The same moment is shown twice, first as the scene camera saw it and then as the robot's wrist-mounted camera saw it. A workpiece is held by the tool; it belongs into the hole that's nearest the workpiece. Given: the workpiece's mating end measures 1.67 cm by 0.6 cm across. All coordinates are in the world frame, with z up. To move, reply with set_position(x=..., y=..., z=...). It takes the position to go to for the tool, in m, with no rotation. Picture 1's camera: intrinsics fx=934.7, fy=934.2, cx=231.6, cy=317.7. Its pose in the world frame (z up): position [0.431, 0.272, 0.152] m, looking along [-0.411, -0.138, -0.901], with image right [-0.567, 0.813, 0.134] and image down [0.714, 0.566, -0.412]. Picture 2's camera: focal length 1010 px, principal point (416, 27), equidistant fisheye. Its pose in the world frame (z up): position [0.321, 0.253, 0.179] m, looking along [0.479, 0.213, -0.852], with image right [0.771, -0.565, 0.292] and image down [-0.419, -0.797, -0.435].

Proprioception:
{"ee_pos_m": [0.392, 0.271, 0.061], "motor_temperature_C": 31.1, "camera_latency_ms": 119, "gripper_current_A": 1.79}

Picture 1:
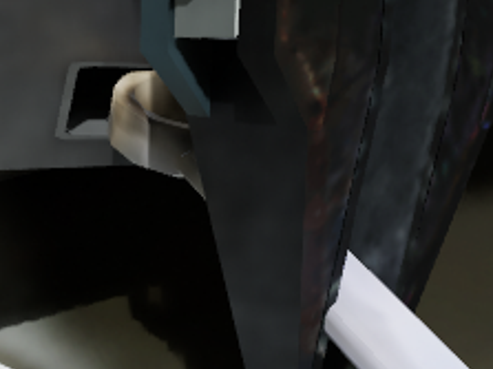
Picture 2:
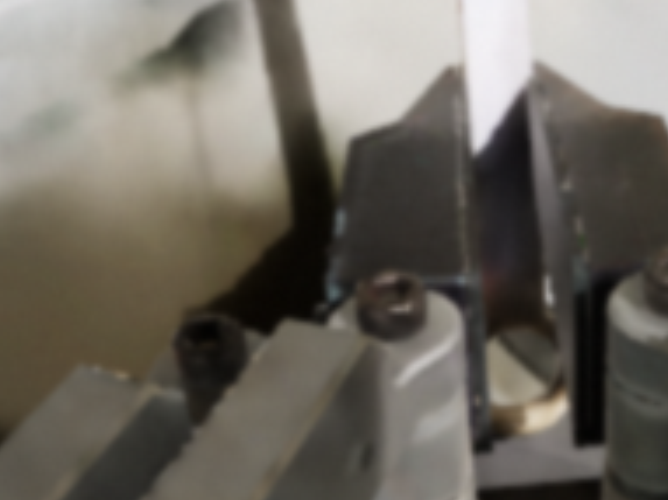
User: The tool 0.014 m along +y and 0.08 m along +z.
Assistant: set_position(x=0.392, y=0.285, z=0.141)
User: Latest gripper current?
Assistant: 1.79 A
